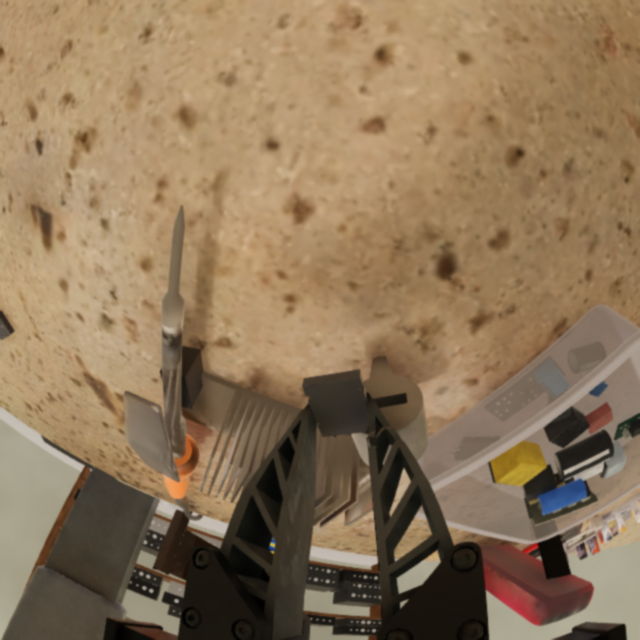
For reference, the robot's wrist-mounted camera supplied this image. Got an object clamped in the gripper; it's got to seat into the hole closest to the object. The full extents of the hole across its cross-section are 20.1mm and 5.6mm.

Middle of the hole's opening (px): [382, 402]
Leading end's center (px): [349, 435]
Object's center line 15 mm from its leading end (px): [340, 407]
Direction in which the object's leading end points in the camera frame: [0.26, 0.86, 0.43]
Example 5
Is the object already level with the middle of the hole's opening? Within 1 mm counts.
Yes
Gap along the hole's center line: 0.5 mm
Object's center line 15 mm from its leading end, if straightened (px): [338, 410]
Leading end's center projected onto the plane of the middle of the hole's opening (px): [349, 435]
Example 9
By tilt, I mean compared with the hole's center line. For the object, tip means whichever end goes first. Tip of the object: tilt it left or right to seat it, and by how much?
Right by 3°
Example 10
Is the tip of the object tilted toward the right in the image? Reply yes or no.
no
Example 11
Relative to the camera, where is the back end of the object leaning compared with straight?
Away from the camera
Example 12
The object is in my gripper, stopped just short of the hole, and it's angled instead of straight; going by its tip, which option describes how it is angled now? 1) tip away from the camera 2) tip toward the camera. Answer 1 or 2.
2
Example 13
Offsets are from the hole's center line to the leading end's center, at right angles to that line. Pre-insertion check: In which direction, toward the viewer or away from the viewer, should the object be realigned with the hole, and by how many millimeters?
Away from the viewer, 11.2 mm
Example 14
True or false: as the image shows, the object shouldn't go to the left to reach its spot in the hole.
True
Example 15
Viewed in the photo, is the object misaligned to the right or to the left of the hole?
Left
